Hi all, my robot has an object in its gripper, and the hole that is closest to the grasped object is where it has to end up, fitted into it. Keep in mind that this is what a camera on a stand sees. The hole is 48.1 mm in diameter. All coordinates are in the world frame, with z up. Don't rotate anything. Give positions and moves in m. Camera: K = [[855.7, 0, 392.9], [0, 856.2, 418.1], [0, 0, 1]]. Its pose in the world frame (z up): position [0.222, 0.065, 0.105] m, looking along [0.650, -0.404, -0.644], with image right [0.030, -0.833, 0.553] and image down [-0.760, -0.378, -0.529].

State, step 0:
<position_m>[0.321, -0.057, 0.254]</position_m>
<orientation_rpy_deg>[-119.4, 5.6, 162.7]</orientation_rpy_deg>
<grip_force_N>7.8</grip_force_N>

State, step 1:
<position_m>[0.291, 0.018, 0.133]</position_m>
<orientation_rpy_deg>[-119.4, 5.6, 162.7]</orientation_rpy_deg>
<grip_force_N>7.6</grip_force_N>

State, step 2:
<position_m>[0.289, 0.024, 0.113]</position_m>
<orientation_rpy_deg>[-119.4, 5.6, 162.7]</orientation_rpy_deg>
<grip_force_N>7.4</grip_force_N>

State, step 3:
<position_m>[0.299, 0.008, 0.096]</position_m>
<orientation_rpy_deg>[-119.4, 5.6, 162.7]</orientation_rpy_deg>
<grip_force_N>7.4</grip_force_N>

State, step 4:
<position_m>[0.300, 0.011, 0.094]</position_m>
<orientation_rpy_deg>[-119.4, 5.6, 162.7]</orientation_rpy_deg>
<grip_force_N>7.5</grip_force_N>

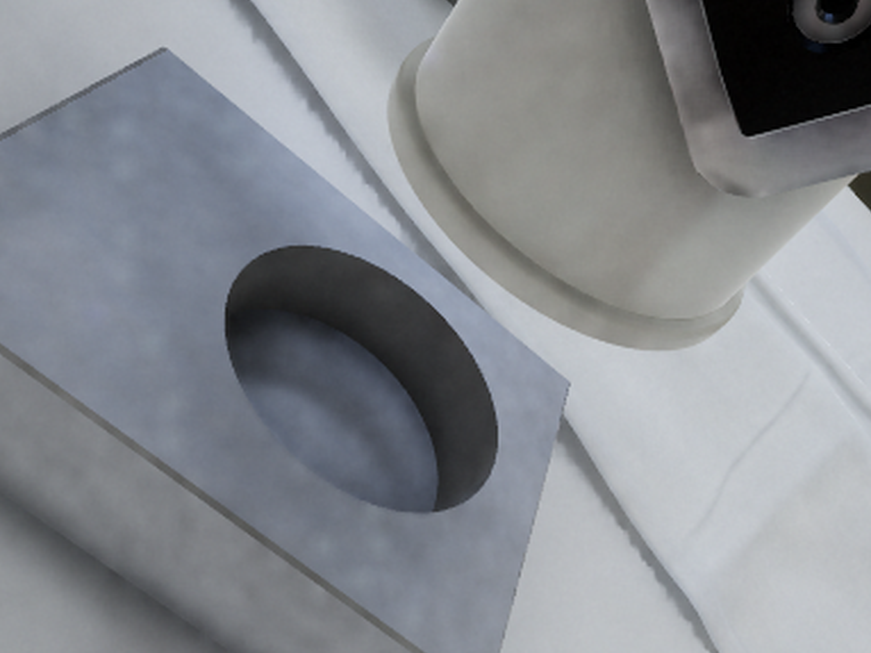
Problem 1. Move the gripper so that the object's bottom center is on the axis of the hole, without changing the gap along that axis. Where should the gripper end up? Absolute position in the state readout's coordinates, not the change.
[0.306, 0.010, 0.094]
